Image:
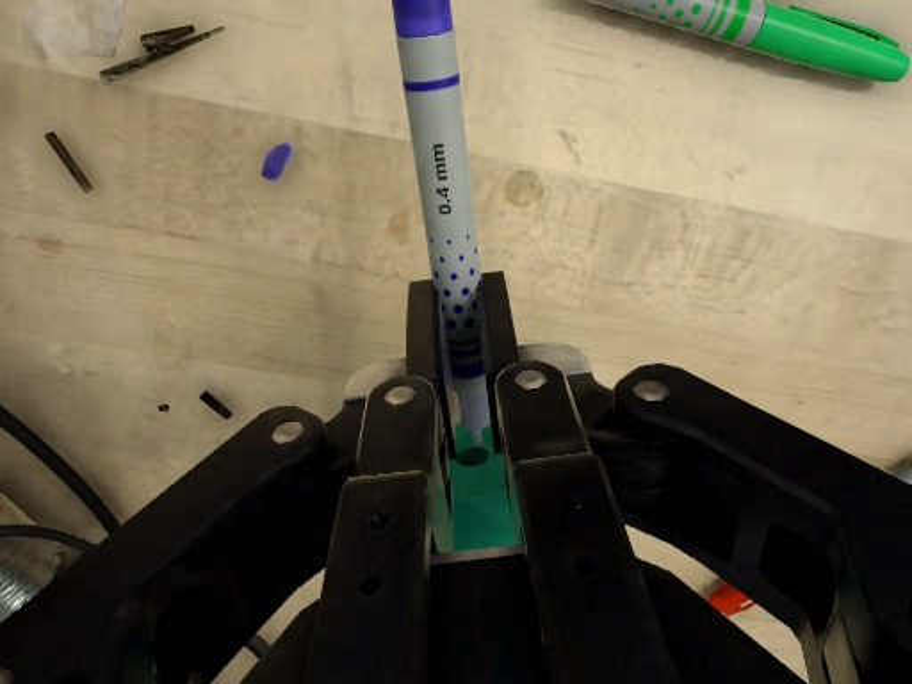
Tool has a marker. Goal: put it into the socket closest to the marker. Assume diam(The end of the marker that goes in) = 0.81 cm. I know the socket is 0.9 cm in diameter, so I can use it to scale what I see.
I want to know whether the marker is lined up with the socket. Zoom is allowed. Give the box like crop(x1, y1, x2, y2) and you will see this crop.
crop(410, 310, 590, 490)
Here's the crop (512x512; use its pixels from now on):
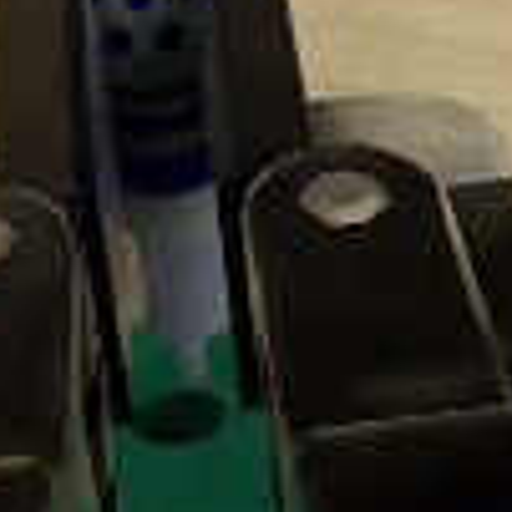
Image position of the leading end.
(195, 381)
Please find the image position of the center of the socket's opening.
(178, 416)
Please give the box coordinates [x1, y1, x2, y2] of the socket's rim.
[130, 388, 225, 445]
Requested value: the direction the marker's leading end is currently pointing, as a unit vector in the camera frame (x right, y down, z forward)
[0.11, 0.83, 0.54]
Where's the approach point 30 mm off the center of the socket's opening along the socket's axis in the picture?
(147, 130)
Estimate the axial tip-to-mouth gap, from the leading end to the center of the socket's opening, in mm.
3.7 mm
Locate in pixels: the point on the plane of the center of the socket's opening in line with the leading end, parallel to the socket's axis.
(199, 414)
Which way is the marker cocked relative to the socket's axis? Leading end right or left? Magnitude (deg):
Right, 1.2°
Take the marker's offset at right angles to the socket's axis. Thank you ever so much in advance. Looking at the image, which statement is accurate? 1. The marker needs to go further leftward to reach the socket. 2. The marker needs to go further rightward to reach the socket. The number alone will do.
1
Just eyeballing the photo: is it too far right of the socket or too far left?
It's too far right.
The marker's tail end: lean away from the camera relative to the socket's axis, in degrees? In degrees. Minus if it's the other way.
-8.4
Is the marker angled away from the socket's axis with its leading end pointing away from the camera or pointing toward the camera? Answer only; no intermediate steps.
Away
